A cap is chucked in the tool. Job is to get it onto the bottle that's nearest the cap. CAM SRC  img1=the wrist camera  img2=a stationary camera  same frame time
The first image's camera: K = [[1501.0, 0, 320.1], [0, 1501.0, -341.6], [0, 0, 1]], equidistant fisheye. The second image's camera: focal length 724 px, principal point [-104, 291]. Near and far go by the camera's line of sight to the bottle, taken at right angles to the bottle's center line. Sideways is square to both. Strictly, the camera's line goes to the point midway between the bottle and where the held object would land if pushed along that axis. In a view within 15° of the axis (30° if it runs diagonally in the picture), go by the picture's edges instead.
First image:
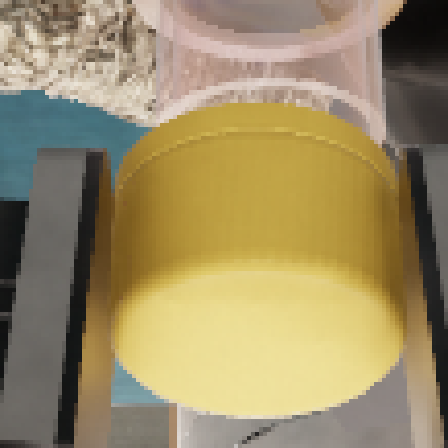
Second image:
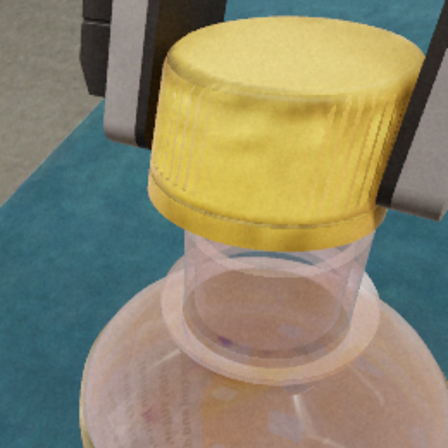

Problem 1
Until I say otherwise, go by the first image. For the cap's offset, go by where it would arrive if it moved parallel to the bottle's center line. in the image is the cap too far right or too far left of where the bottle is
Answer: too far left
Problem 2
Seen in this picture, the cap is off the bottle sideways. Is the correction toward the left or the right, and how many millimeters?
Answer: Toward the right, 2 mm
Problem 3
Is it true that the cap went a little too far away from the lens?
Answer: Yes
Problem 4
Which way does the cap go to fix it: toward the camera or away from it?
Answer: Toward the camera, 3 mm.
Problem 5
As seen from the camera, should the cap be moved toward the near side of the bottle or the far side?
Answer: near
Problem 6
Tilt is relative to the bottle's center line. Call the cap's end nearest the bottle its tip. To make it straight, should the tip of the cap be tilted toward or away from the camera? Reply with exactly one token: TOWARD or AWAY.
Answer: TOWARD
